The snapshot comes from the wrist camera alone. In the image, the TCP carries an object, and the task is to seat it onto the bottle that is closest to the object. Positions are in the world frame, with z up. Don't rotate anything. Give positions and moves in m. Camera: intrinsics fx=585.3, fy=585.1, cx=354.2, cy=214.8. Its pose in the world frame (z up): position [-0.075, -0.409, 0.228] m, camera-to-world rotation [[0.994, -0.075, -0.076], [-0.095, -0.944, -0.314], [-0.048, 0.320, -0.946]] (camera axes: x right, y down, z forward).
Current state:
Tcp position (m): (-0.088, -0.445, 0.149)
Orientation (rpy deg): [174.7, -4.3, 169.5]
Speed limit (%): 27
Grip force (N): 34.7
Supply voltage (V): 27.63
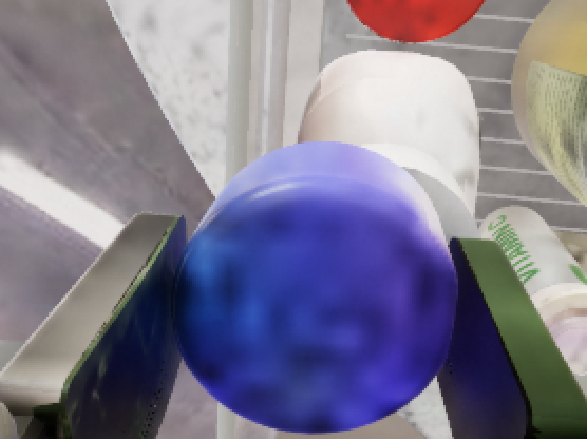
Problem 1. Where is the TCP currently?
(-0.088, -0.445, 0.149)
